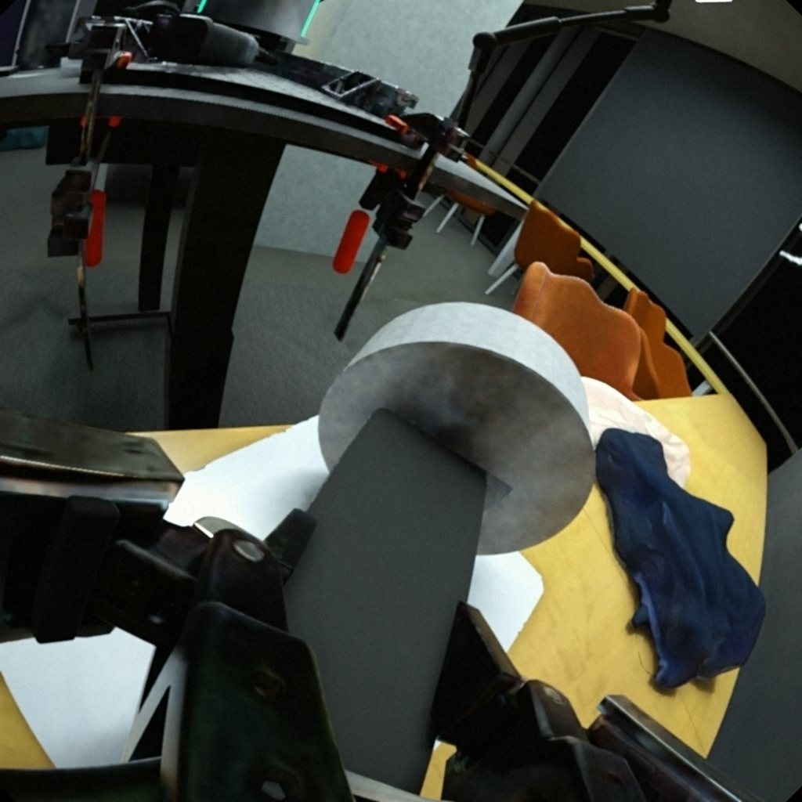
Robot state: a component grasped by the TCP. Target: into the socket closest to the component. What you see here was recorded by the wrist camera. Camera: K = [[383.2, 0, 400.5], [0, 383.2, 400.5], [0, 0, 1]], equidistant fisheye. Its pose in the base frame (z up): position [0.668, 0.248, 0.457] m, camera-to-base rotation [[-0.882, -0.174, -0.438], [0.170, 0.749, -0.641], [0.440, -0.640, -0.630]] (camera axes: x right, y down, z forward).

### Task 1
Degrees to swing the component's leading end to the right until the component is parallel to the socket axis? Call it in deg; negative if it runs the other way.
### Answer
1
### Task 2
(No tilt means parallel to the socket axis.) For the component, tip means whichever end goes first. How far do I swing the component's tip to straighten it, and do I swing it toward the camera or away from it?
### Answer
7°, toward the camera
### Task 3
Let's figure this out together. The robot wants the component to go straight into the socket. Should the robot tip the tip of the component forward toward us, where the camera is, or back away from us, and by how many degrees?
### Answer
Forward toward us, 7 degrees.
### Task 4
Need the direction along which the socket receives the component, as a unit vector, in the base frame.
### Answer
[-0.51, -0.86, 0.00]
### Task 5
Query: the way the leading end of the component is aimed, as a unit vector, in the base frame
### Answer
[-0.52, -0.84, -0.12]
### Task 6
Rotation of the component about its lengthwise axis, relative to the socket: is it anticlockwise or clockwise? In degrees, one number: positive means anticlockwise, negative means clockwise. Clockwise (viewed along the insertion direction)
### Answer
-1
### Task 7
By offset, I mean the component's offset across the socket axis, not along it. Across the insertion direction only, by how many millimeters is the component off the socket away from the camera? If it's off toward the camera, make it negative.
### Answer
-12.8 mm
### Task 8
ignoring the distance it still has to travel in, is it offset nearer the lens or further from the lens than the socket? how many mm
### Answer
nearer the lens, 12.8 mm
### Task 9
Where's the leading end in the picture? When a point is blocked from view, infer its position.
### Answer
(418, 458)
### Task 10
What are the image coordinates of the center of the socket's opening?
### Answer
(448, 474)
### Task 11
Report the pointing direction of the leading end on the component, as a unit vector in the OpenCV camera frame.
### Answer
[0.27, -0.47, 0.84]
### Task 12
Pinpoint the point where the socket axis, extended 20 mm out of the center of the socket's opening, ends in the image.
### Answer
(436, 508)
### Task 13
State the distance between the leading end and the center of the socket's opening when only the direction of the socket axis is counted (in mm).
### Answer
9.2 mm
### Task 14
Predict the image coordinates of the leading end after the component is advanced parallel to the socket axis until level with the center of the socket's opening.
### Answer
(424, 444)
